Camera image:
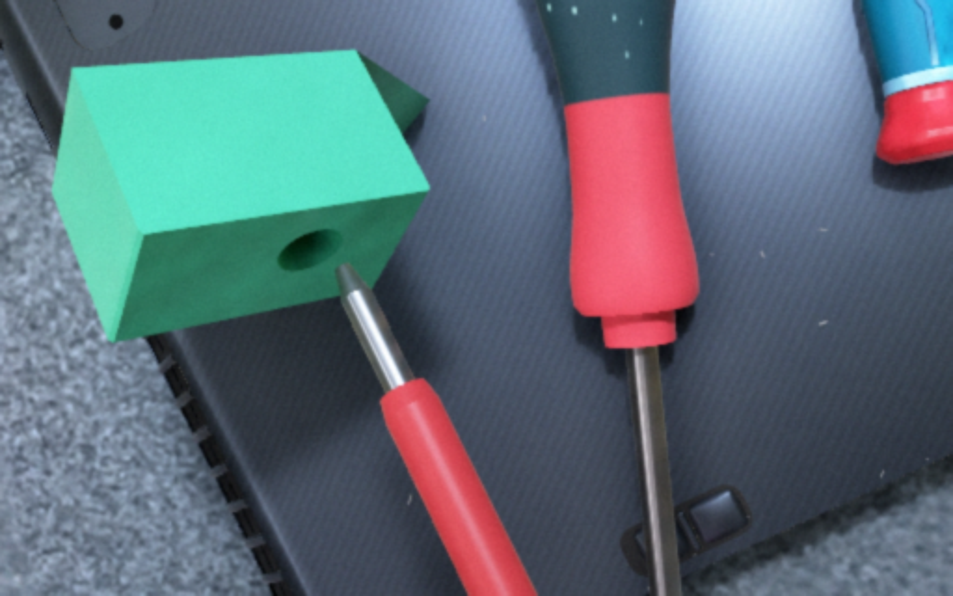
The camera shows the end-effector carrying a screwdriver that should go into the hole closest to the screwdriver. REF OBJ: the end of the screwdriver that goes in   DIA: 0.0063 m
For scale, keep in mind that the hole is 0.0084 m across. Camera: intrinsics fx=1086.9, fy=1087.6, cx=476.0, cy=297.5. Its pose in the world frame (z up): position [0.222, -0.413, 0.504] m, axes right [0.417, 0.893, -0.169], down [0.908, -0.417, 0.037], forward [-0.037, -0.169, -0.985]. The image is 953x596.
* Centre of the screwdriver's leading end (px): [341, 267]
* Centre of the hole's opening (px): [310, 250]
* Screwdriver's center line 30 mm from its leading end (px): [455, 498]
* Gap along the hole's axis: 5 mm
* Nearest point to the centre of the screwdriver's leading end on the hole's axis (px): [325, 281]
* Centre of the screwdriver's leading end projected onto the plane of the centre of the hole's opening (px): [326, 235]

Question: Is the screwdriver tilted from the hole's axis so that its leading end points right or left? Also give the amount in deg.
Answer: 0°

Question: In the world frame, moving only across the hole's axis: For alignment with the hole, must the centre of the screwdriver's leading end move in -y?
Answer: Yes

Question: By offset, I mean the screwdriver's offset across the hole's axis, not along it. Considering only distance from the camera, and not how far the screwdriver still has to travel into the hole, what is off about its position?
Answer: It is too close to the camera

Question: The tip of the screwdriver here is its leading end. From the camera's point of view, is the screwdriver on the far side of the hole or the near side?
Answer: The near side

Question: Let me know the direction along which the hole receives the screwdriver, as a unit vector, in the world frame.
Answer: [-0.94, -0.11, -0.32]

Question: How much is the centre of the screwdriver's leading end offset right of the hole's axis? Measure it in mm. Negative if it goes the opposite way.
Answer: +2

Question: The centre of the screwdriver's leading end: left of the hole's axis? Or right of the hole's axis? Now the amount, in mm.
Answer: Right, 2 mm

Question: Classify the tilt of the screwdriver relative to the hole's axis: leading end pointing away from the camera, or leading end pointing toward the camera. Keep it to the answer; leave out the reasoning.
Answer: Toward

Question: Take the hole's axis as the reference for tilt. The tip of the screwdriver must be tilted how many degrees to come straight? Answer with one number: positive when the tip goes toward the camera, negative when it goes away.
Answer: -5°
